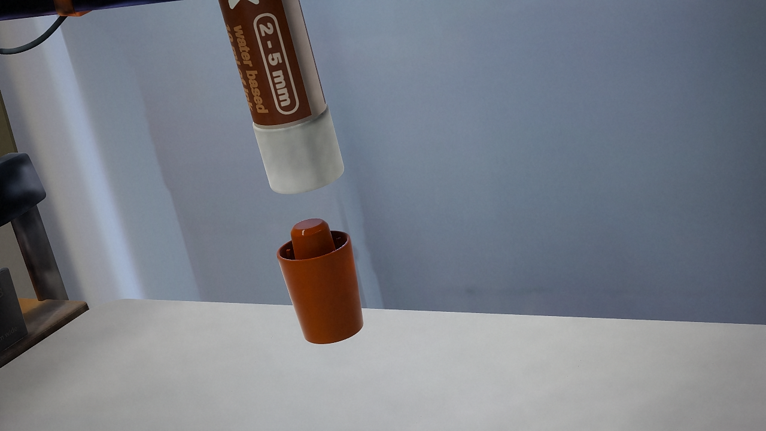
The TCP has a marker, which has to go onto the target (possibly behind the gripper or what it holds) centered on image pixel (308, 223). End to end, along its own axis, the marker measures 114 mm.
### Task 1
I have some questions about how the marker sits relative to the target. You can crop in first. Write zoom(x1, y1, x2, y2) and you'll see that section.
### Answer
zoom(180, 40, 440, 300)
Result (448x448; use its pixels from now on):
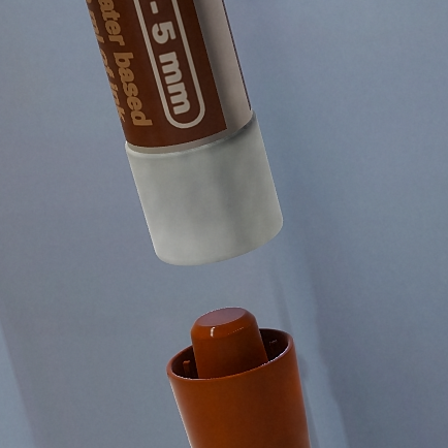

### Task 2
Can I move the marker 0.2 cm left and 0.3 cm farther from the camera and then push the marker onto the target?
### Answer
Not yet. That move goes the wrong way. Tilt the marker's tail end 5 degrees farther from the camera, pivoting on its bottom. Shift the marker 0.2 cm left and 0.3 cm closer to the camera. Then guide it straight on.

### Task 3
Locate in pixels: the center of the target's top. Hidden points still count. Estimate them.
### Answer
[220, 316]

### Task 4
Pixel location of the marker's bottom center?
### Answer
[219, 237]

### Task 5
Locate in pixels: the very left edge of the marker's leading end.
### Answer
[156, 254]

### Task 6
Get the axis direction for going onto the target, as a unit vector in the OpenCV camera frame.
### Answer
[0.20, 0.92, 0.33]

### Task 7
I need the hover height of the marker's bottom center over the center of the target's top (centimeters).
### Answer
1.0 cm

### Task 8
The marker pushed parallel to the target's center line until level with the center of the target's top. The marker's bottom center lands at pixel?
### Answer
[236, 306]
